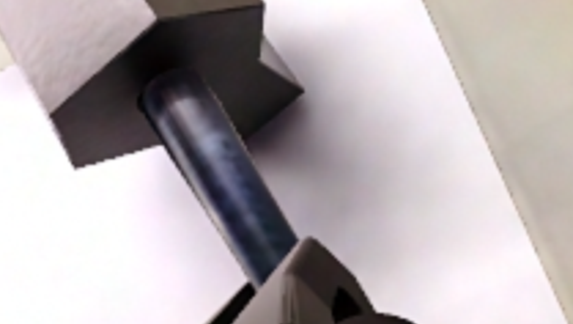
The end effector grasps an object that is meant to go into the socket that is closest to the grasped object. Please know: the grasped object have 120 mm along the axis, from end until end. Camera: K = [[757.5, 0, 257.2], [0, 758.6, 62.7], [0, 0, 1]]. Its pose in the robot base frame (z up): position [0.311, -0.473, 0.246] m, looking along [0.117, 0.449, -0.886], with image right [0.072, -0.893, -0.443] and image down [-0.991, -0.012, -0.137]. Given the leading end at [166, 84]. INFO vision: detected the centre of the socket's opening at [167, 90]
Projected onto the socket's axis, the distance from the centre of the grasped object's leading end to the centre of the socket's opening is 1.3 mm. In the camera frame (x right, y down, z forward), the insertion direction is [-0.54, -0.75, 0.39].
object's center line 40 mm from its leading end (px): [258, 232]
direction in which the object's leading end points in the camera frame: [-0.52, -0.76, 0.38]
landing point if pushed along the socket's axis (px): [164, 80]
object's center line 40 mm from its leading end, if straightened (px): [261, 230]
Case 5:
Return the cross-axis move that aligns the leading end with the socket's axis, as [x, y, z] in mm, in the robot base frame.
[-1.9, 2.1, -5.1]
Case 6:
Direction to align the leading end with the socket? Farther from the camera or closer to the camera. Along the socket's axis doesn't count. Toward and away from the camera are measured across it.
farther
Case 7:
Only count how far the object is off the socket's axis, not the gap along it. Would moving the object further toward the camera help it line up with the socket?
No
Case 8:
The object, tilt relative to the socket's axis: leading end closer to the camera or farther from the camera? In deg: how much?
0°
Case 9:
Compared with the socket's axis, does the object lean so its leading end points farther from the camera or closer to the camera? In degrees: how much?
0°
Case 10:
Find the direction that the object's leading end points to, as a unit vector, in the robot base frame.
[0.76, 0.65, 0.00]
